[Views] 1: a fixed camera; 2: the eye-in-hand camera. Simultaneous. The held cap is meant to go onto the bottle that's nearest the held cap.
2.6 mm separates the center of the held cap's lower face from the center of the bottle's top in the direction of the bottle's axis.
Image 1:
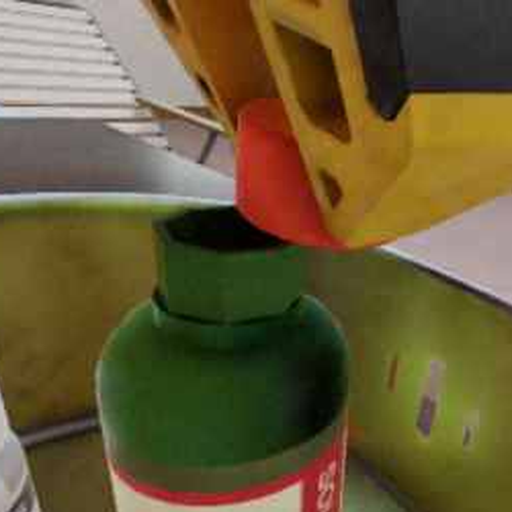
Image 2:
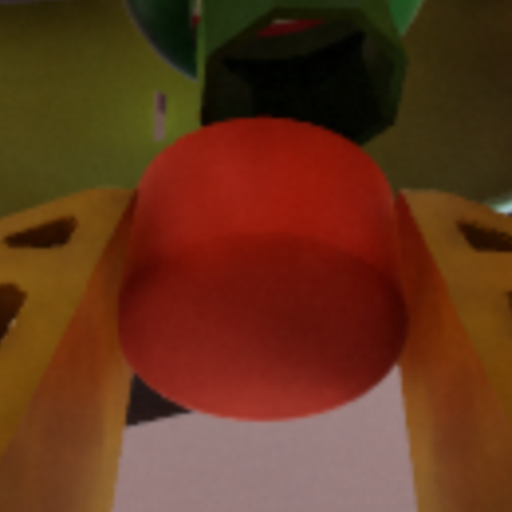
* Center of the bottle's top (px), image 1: (232, 226)
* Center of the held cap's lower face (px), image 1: (324, 211)
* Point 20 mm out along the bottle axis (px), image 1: (226, 90)
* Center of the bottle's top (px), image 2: (303, 92)
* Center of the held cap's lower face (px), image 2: (263, 211)
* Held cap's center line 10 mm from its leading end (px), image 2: (262, 294)
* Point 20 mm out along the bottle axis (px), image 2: (338, 255)
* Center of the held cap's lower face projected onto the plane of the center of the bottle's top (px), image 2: (261, 192)
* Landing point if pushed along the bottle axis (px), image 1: (324, 226)
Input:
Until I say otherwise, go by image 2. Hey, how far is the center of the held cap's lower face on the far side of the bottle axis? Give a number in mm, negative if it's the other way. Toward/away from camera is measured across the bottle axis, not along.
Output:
12.8
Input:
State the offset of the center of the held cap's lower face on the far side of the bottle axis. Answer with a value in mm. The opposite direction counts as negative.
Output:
12.8
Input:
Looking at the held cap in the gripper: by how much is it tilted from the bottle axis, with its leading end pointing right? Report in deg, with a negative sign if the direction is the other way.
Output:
7
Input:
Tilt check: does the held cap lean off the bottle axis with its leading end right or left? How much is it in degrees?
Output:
Right, 7°
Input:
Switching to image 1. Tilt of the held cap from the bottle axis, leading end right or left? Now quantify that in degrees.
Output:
Left, 4°
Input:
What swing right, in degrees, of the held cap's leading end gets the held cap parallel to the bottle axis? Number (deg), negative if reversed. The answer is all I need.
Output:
4
